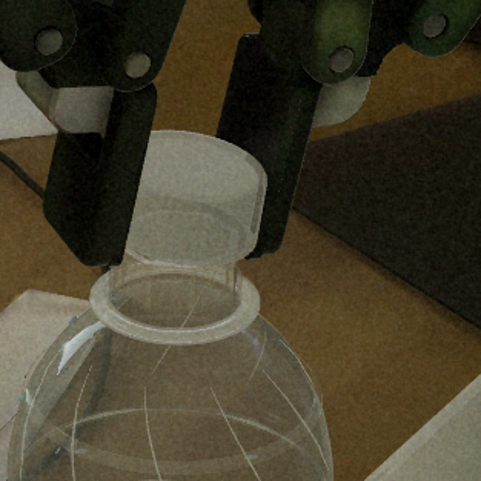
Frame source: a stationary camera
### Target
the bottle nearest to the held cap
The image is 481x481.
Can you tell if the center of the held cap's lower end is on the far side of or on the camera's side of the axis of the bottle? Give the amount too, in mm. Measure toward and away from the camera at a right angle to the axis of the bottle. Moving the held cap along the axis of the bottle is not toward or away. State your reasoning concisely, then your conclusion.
Lower end at [178, 228], bottle at [176, 238]
Gap along the axis ≈ 3.7 mm
Pushed straight on, it lands at [178, 245]
Its miss has a component of 7.5 px towards the camera
Scale that way ≈ 2.52 px/mm
Offset = 7.5 / 2.52 = 3.0 mm
Answer: 3.0 mm to the camera's side
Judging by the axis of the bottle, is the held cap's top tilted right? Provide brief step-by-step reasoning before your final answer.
Lower end at [178, 228]
10 mm back along its center line: [187, 179]
If it were straight, that would be at [180, 179]
The difference has a component of 7.5 px right
At about 5.48 px/mm, that's 7.5 / 5.48 = 1.4 mm
Its top leans asin(1.4 / 10) = 8° that way, so its lower end points left
Answer: yes
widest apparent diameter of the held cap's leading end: 159 px
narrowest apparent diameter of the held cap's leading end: 72 px
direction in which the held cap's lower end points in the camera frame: [-0.15, 0.89, 0.42]
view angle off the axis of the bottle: 62 deg
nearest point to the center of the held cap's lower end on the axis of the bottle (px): [177, 220]
